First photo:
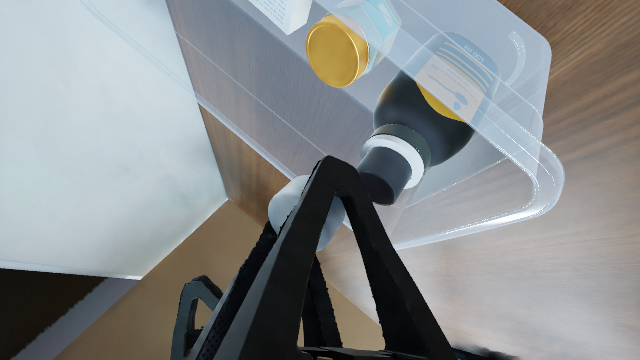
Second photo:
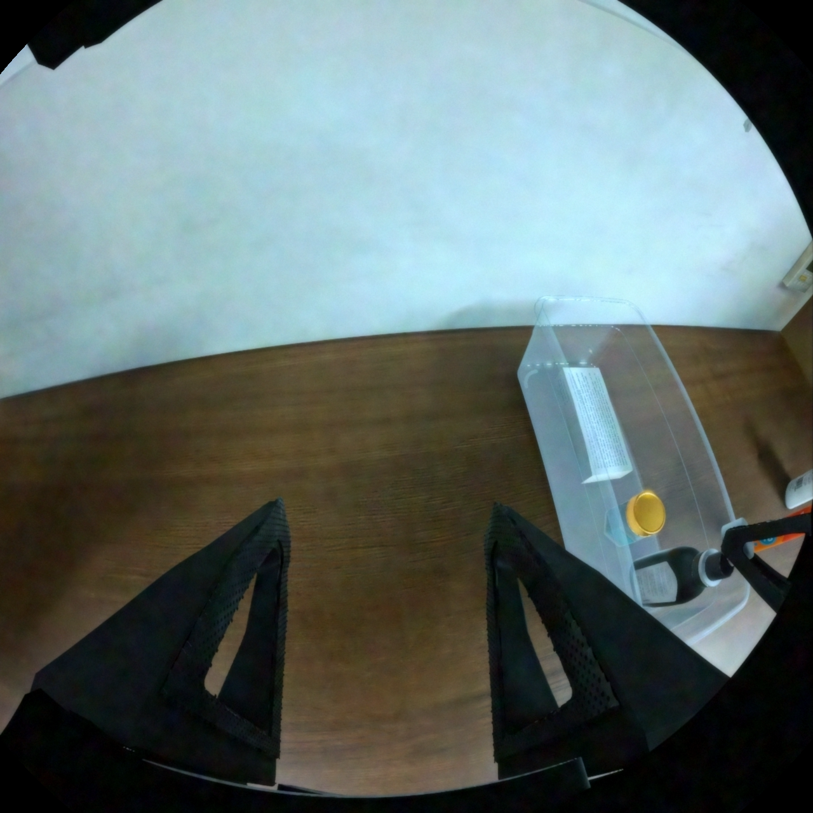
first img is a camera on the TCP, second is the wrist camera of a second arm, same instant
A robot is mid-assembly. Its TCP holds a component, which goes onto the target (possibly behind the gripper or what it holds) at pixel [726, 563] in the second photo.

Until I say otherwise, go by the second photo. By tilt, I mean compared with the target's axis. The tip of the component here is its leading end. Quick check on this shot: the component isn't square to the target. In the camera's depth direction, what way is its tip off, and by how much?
Toward the camera, 22.7°

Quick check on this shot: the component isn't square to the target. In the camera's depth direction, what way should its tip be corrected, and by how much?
Away from the camera, 22.7°

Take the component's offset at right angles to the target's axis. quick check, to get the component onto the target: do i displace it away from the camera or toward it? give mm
away from the camera, 16.6 mm

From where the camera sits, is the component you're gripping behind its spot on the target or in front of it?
In front

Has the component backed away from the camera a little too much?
No

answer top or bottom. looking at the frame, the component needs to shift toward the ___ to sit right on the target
bottom

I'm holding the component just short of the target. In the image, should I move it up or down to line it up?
down

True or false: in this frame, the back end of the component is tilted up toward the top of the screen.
True
